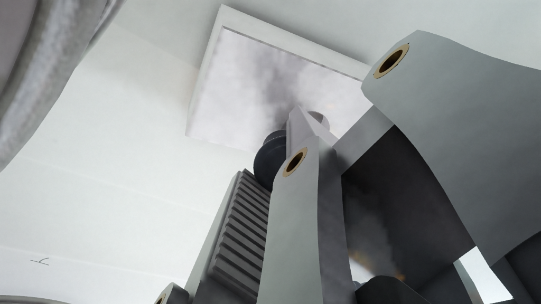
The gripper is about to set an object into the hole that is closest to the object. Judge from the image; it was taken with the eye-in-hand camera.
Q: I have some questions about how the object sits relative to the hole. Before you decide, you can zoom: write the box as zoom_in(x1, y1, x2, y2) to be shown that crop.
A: zoom_in(220, 30, 410, 220)
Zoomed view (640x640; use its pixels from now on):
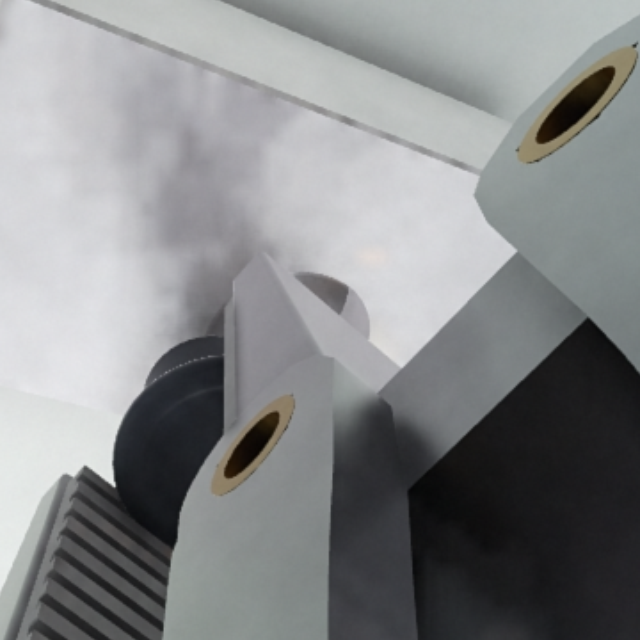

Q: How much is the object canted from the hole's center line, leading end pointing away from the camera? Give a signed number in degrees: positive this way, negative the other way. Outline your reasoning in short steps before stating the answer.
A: If it were straight, the object would be seen about 42° from end-on
It's seen about 28° from end-on
Its back end leans 42 - 28 = 14° towards the camera, so its leading end points away from the camera
Answer: 14
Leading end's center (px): (208, 395)
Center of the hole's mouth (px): (286, 343)
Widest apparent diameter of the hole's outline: 172 px
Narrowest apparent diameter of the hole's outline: 130 px
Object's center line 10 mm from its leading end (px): (218, 434)
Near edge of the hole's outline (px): (269, 276)
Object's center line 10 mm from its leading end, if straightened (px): (222, 451)
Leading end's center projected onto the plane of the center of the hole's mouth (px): (201, 367)
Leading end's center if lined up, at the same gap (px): (296, 370)
